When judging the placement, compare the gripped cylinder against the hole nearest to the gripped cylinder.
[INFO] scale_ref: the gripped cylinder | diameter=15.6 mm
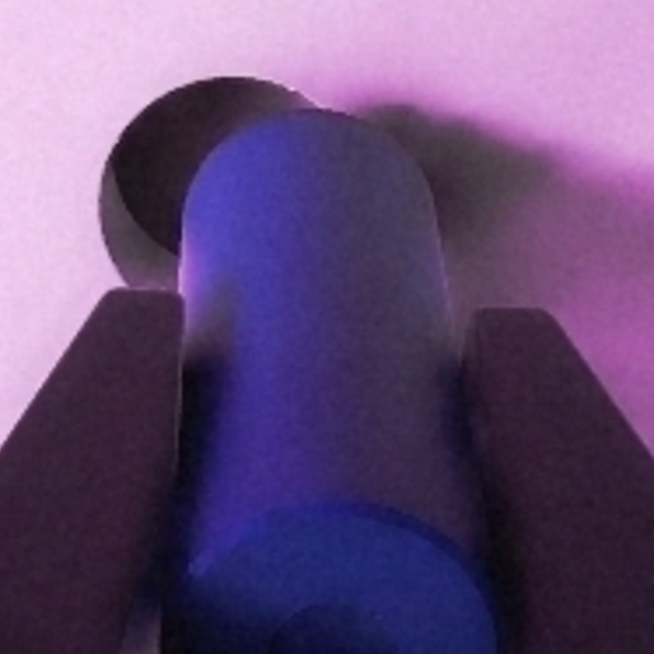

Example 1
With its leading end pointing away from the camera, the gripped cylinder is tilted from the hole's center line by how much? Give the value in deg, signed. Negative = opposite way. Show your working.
Leading end at (308, 223)
30 mm back along its center line: (321, 455)
If it were straight, that would be at (322, 387)
The difference has a component of 69.4 px away from the camera
At about 18.42 px/mm, that's 69.4 / 18.42 = 3.8 mm
Its rear end leans asin(3.8 / 30) = 7° that way, so its leading end points toward the camera
Answer: -7
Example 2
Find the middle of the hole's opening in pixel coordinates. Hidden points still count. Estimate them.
(233, 207)
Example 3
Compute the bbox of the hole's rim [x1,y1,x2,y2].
[101, 78, 364, 332]
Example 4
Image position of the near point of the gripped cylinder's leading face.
(305, 105)
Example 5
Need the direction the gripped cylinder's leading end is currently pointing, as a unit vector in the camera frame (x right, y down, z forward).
[0.00, -0.39, 0.92]
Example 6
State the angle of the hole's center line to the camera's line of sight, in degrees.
16 deg
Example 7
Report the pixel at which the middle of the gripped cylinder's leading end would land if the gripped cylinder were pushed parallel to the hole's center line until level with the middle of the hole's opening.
(307, 203)
